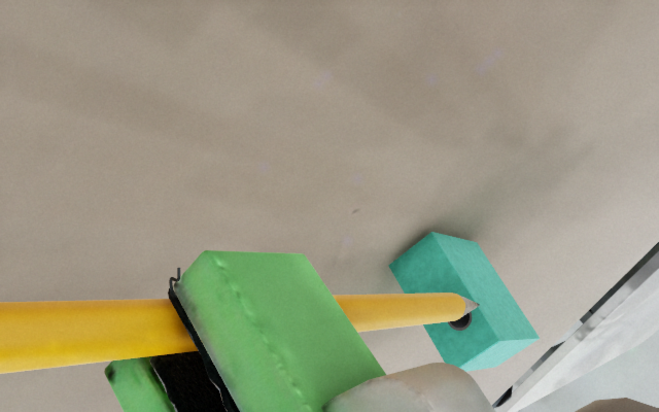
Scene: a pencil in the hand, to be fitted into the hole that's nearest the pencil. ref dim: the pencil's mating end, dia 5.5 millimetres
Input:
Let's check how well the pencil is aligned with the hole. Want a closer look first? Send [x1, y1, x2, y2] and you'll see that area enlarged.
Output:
[410, 250, 530, 370]
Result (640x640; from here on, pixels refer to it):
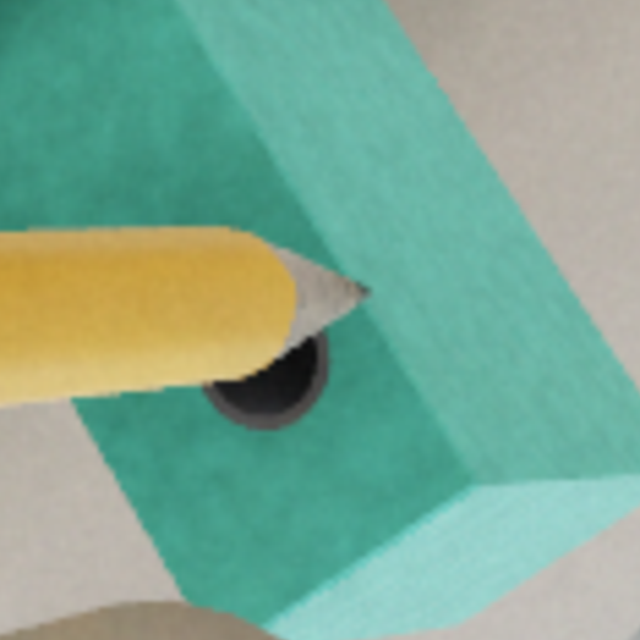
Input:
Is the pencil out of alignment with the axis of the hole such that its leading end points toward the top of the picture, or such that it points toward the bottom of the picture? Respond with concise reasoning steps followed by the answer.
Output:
Leading end at [366, 292]
30 mm back along its center line: [145, 308]
If it were straight, that would be at [118, 280]
The difference has a component of 26.7 px toward the bottom of the picture
At about 22.1 px/mm, that's 26.7 / 22.1 = 1.2 mm
Its tail end leans asin(1.2 / 30) = 2° that way, so its leading end points toward the top of the picture
Answer: Up
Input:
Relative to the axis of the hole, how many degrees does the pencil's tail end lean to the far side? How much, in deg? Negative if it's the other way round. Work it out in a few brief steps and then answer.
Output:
If it were straight, the pencil would be seen about 22° from end-on
It's seen about 19° from end-on
Its tail end leans 22 - 19 = 3° to the near side, so its leading end points to the far side
Answer: -3
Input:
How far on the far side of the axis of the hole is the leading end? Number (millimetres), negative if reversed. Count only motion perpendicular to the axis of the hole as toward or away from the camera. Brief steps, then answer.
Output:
Leading end at [366, 292], hole at [261, 356]
Gap along the axis ≈ 0.8 mm
Pushed straight in, it lands at [372, 293]
Its miss has a component of 110.7 px to the near side
Scale that way ≈ 17.64 px/mm
Offset = 110.7 / 17.64 = 6.3 mm
Answer: -6.3
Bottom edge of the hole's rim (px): [261, 416]
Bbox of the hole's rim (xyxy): [207, 296, 316, 416]
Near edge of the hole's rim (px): [317, 358]
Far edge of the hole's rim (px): [207, 354]
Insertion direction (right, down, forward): [0.56, 0.13, 0.82]
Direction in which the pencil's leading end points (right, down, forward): [0.52, 0.10, 0.85]
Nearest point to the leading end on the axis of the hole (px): [255, 356]
